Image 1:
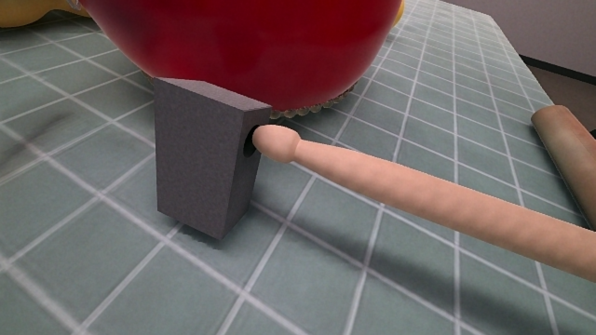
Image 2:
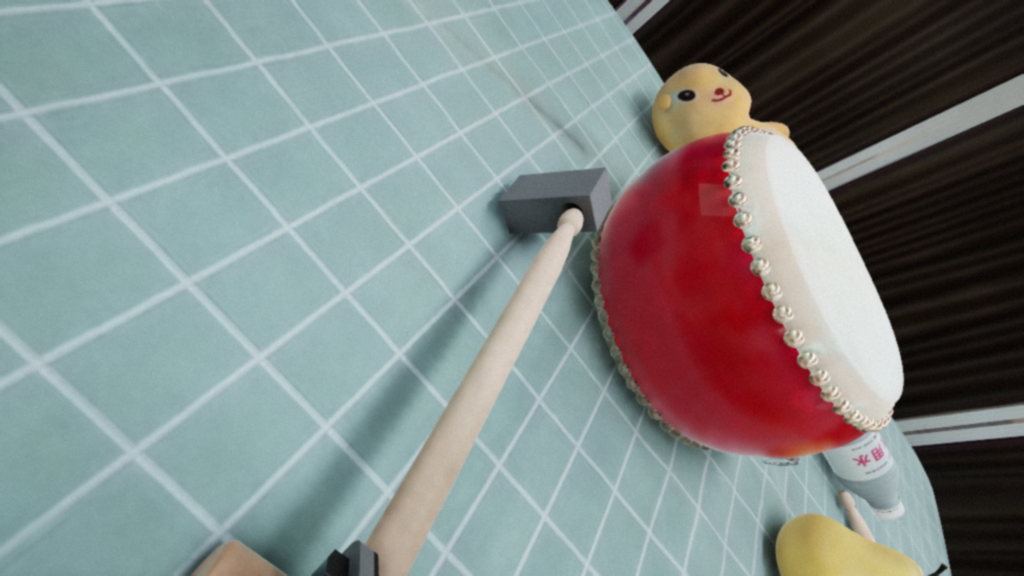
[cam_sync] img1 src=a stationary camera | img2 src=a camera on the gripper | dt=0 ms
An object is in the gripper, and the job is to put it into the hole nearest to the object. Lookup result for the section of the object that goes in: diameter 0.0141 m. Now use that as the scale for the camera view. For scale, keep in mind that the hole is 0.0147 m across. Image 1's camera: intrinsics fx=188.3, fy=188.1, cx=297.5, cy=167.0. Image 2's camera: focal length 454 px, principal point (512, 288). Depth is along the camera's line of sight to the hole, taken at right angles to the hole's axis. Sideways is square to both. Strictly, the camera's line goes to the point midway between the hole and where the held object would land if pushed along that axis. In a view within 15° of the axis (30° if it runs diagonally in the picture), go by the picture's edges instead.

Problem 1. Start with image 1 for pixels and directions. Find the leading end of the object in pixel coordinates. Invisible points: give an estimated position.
(255, 135)

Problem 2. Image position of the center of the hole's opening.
(252, 141)

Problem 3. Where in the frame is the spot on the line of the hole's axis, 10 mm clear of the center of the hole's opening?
(274, 150)

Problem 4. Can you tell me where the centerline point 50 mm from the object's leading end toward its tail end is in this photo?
(375, 178)

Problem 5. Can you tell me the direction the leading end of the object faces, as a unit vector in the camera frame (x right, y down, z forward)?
[-0.93, -0.35, 0.12]

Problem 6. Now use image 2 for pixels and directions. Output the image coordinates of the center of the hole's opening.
(571, 213)

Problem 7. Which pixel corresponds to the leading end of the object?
(575, 213)

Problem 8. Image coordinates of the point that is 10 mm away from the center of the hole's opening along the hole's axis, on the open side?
(566, 222)

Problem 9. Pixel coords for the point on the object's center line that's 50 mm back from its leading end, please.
(549, 262)

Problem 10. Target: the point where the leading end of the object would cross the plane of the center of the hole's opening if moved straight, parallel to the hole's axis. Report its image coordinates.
(576, 212)

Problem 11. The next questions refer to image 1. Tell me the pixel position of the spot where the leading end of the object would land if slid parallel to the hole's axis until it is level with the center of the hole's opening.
(253, 134)

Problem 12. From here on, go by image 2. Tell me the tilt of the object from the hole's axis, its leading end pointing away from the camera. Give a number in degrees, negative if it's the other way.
+1

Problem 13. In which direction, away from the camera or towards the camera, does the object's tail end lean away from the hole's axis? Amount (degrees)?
towards, 1°

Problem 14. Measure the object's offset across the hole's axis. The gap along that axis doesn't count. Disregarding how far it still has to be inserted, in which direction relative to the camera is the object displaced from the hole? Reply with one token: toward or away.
toward

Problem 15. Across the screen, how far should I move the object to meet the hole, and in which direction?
2.3 mm to the left

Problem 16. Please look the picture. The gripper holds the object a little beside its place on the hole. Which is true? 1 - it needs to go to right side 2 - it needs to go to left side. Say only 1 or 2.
2

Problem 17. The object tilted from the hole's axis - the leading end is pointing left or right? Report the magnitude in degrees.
left, 1°

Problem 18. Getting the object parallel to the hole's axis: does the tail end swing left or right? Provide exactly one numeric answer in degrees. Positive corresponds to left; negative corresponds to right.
+1

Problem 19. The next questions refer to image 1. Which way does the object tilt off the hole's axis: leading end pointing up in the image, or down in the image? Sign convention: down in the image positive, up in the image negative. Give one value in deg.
+1
